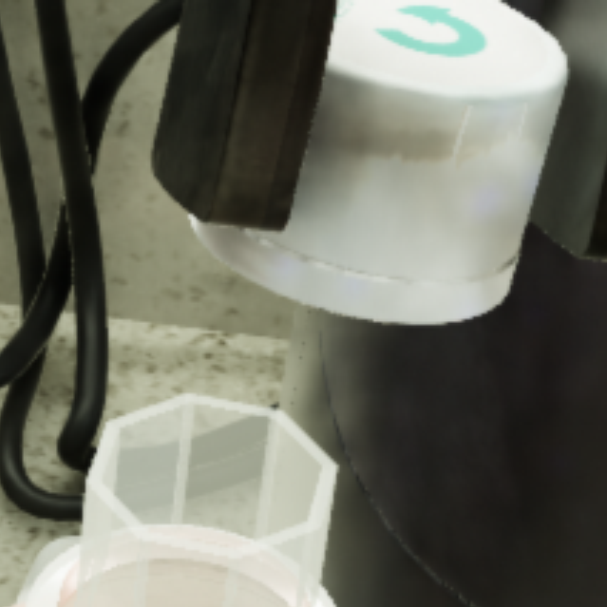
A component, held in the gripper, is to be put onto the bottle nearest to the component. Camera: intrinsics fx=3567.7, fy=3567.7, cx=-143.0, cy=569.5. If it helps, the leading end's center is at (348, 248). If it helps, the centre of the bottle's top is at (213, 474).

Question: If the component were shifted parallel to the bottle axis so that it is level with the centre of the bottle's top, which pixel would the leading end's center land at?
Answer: (318, 458)
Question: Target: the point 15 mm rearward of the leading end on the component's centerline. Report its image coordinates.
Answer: (388, 104)
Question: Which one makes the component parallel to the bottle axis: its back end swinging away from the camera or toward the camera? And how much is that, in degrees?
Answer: 11.8° toward
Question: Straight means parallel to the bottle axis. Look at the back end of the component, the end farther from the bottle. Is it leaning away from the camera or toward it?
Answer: Away
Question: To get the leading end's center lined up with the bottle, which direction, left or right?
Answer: left
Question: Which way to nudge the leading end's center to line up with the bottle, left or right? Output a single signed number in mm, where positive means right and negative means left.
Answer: -10.1
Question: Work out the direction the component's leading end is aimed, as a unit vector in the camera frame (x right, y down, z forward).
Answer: [-0.17, 0.84, 0.52]
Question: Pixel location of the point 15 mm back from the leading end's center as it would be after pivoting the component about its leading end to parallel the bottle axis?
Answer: (367, 117)
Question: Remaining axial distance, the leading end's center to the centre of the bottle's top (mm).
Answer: 26.1 mm
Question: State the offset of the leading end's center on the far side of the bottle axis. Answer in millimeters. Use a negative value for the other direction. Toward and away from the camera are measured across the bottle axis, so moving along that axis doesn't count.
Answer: +4.4
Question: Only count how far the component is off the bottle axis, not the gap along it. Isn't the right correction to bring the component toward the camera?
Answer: Yes
